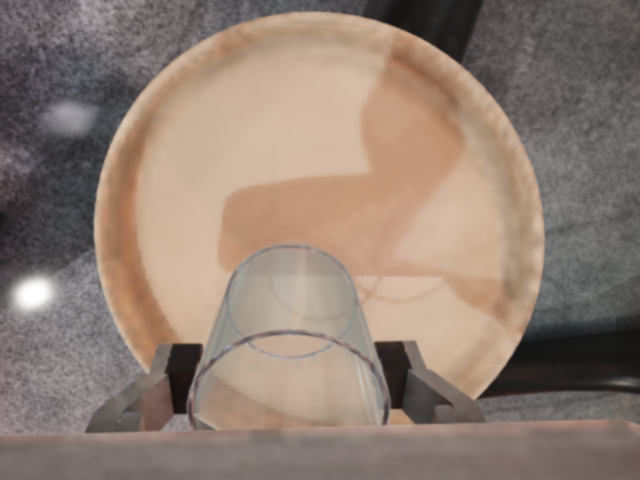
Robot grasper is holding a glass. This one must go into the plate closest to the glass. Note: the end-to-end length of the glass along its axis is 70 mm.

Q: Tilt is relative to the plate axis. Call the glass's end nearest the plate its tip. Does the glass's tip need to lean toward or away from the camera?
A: It needs to lean away from the camera.

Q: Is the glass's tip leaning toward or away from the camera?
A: It's leaning toward the camera.

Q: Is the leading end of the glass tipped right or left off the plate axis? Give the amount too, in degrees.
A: Right, 1 deg

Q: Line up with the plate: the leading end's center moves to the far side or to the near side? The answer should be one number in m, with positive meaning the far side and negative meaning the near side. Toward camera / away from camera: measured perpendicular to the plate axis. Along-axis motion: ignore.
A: -0.0148
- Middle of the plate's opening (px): (324,259)
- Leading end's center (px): (291,299)
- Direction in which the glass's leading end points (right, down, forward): [-0.04, -0.40, 0.92]
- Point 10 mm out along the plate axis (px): (325,266)
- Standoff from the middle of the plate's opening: 0.0051 m
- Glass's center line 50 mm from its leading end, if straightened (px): (291,351)
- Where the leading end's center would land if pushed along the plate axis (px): (291,295)
